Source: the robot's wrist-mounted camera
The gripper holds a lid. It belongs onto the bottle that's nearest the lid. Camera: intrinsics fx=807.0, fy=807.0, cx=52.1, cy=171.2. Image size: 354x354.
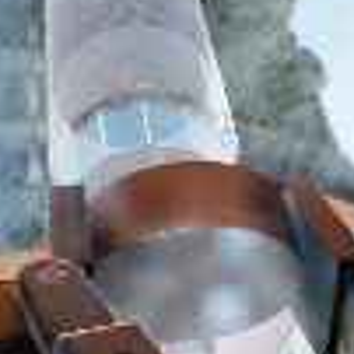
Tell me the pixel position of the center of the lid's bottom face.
(181, 225)
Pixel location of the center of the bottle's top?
(148, 203)
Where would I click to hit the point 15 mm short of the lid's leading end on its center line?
(190, 290)
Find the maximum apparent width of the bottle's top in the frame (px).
173 px
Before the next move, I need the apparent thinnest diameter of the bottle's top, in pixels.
117 px
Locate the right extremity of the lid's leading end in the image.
(289, 211)
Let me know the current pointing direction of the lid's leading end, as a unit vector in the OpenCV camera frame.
[-0.02, -0.78, 0.63]
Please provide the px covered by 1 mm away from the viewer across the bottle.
3.2
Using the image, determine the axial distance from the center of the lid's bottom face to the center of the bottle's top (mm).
9 mm
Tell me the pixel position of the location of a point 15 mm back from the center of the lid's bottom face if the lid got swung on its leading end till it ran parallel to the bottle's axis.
(191, 285)
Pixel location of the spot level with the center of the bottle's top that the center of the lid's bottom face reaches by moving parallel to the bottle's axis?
(175, 193)
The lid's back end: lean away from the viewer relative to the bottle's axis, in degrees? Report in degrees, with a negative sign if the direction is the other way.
7
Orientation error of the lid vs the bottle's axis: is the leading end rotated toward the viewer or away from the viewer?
toward
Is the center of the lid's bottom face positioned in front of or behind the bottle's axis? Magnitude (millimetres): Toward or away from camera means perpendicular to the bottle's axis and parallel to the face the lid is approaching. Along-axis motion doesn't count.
in front, 2 mm
